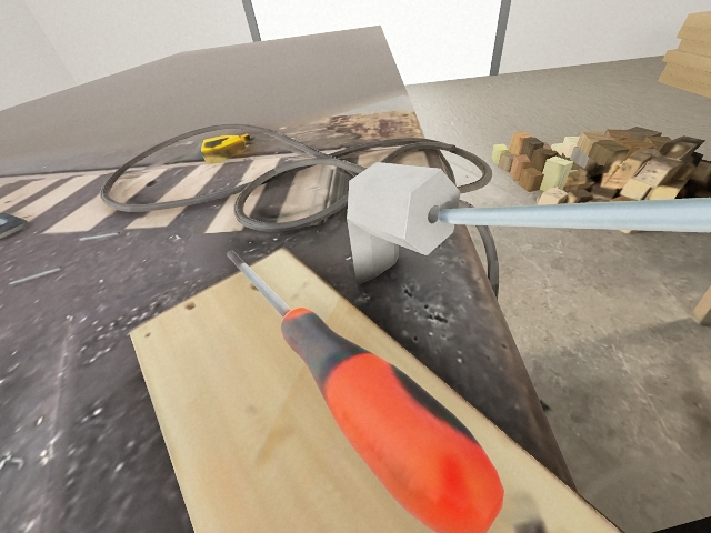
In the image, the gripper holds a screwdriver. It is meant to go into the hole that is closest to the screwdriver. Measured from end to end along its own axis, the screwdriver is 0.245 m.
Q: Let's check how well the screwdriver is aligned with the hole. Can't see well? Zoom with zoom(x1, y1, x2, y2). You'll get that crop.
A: zoom(400, 150, 520, 270)
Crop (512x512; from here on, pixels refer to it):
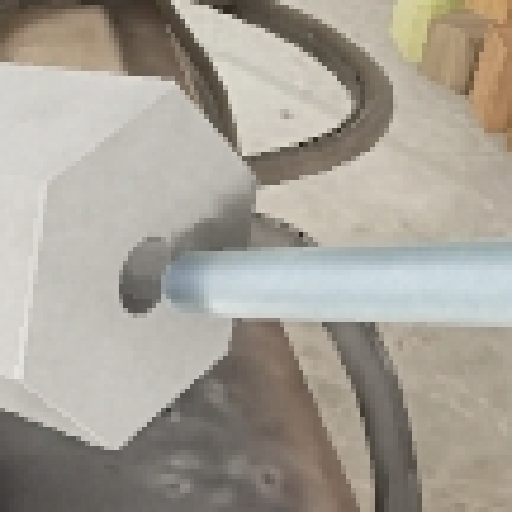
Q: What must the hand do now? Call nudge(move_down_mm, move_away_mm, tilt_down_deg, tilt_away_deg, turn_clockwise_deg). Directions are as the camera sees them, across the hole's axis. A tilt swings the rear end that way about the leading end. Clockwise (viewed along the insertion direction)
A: nudge(0.0, -2.0, 10, 14, 0)
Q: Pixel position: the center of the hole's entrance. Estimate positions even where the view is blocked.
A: (146, 275)
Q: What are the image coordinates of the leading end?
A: (181, 284)
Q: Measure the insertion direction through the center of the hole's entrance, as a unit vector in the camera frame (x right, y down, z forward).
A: [-0.59, -0.32, 0.74]
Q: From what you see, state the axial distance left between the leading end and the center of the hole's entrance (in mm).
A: 3.3
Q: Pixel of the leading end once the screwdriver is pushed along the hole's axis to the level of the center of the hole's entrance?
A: (157, 278)
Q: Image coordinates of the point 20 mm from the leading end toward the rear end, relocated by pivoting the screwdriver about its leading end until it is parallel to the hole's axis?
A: (347, 325)
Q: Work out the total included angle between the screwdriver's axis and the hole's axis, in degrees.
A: 17
